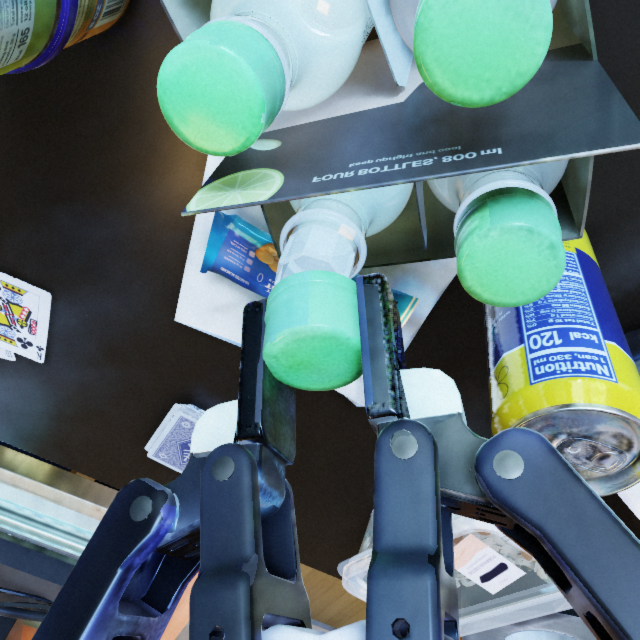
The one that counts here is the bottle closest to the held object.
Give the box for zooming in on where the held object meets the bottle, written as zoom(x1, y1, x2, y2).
zoom(230, 210, 430, 410)
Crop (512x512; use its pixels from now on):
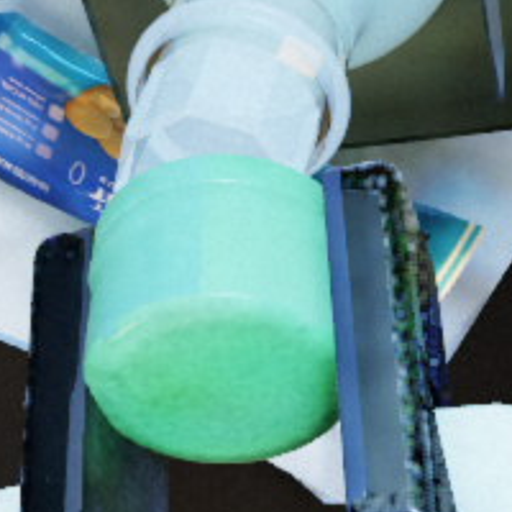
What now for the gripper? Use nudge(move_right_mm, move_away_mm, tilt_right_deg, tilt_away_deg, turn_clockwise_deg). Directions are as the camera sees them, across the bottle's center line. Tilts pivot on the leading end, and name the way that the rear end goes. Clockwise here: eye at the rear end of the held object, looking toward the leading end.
nudge(-3.9, 2.8, -11, -5, 0)
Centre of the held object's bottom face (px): (225, 249)
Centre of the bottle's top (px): (206, 187)
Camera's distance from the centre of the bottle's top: 14.6 cm
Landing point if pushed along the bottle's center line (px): (247, 179)
